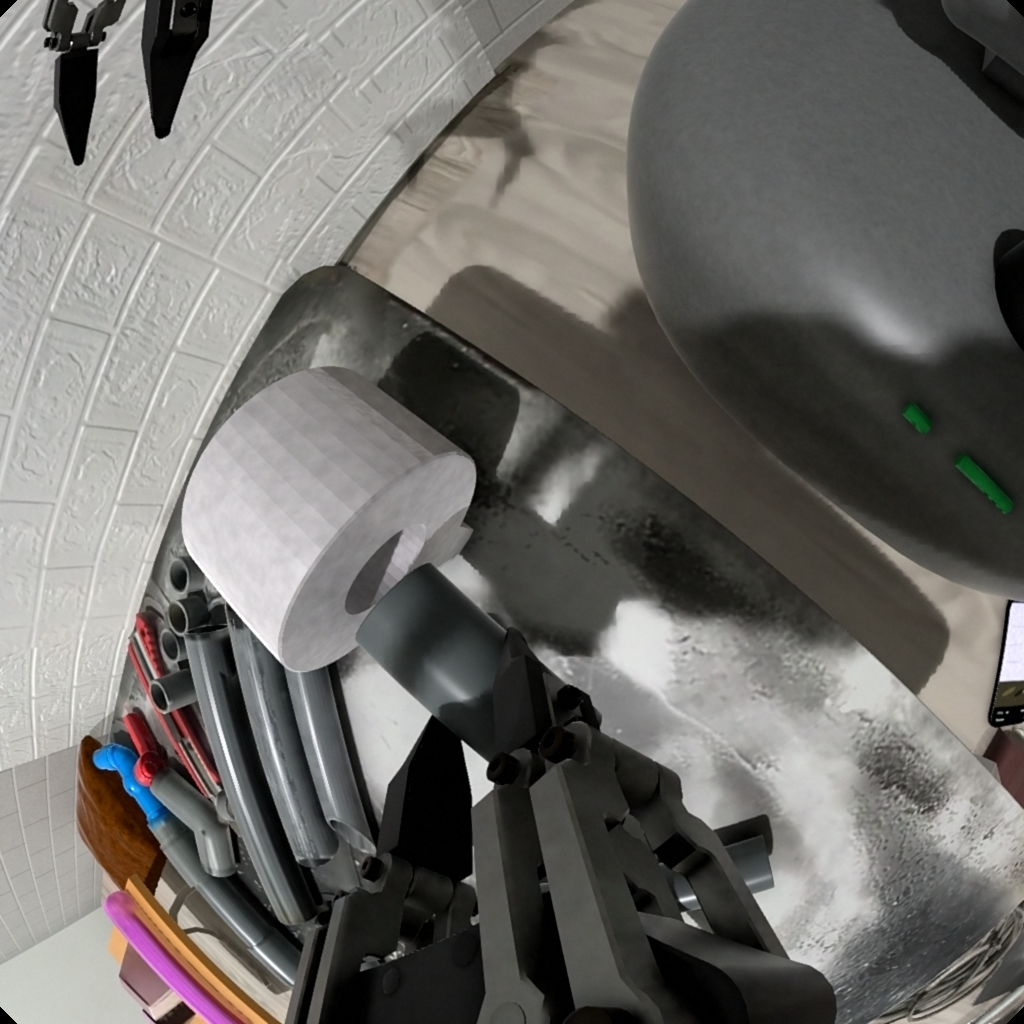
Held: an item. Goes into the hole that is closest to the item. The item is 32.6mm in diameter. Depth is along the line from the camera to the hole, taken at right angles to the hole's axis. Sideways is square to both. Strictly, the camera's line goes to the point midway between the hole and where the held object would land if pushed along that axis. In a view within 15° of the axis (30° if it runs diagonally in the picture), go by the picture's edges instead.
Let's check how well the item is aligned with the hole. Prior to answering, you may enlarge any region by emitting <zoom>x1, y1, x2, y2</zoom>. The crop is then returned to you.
<zoom>220, 460, 510, 750</zoom>
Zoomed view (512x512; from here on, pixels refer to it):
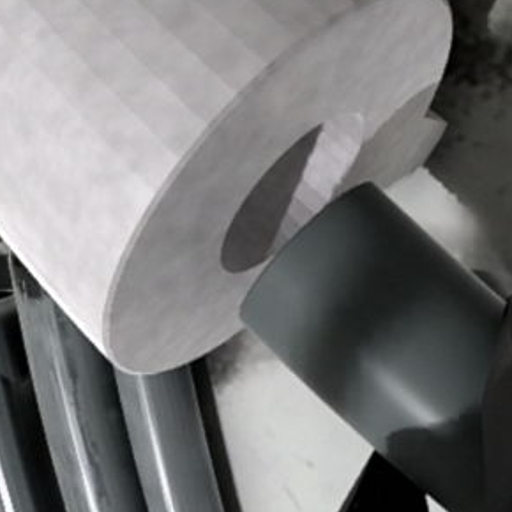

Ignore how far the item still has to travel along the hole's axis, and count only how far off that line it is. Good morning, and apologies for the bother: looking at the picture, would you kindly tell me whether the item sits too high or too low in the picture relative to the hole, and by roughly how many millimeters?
Too low, by 5.9 mm

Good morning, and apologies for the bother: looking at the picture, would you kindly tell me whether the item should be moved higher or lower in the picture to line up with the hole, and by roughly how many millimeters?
Higher, by 5.9 mm

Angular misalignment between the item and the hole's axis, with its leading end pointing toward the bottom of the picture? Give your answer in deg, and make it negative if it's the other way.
-2

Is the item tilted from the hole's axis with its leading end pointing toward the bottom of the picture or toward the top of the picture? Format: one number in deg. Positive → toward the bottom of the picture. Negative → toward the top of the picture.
-2

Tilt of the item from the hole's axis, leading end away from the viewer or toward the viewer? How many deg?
5° toward
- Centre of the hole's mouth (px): [294, 194]
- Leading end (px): [305, 251]
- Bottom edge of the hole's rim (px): [227, 272]
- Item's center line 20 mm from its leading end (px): [392, 332]
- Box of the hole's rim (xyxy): [220, 112, 364, 272]
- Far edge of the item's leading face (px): [319, 260]
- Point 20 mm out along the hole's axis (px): [382, 270]
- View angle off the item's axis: 79°
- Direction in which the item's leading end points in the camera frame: [-0.75, -0.65, 0.13]
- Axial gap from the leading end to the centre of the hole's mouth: 7.9 mm
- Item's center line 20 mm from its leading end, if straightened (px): [395, 328]
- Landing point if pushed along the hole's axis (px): [273, 221]
